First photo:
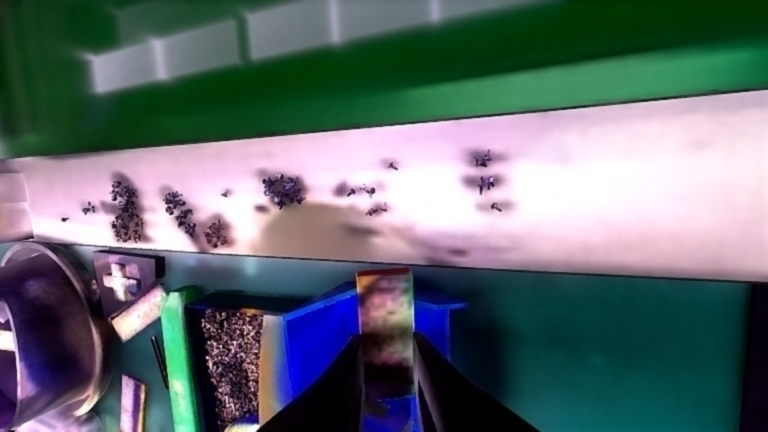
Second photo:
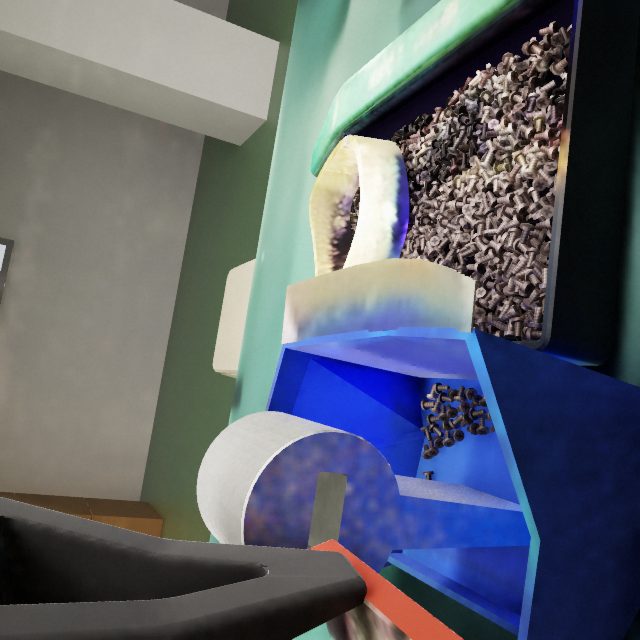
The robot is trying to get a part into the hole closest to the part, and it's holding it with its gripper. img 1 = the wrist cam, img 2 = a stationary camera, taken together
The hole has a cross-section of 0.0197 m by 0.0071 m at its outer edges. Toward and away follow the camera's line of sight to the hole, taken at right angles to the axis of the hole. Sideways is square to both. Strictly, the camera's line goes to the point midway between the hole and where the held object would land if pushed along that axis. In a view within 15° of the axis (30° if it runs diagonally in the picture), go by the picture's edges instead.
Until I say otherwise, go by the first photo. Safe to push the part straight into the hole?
Not yet. Tilt the part's tail end 4° further from the camera, pivoting on its leading end. Roll it 24° clockwise, as seen from its tail end. Move the part 10.1 mm to the left and 5.0 mm further from the camera. Then guide it straight in.

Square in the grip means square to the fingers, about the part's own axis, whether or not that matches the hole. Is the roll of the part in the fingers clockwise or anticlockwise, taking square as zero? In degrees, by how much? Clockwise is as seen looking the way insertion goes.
6° anticlockwise
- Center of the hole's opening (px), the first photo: (362,406)
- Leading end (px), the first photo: (389,394)
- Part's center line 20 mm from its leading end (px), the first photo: (387,344)
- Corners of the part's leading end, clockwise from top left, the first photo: (363,391), (412,385), (416,397), (364,403)
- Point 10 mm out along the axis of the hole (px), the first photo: (361,382)
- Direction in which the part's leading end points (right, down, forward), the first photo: [0.04, 0.98, 0.19]
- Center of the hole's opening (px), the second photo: (326,519)
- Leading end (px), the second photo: (331,586)
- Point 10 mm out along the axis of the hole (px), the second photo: (348,532)
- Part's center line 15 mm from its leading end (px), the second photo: (362,617)
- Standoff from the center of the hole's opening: 8.3 mm
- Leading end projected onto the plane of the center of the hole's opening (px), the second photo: (313,572)
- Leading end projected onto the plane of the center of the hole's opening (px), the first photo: (389,415)
